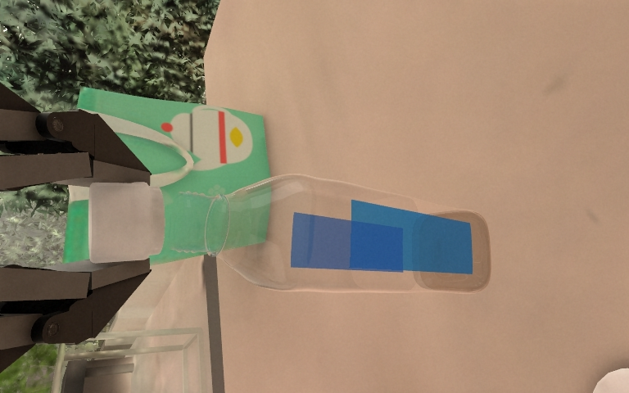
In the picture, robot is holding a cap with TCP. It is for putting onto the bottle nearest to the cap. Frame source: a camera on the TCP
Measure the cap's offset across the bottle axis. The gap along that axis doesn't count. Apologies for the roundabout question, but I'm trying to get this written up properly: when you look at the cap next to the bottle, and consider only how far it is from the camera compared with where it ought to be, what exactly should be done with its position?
Move it closer to the camera
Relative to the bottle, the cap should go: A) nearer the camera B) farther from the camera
A
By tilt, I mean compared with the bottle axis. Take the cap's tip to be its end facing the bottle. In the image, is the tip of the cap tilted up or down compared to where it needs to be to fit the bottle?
up
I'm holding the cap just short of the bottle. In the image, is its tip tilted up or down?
Up
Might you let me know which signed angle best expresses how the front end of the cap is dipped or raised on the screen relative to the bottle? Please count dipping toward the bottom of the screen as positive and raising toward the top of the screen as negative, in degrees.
-9°
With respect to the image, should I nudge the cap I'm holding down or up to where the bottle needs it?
up
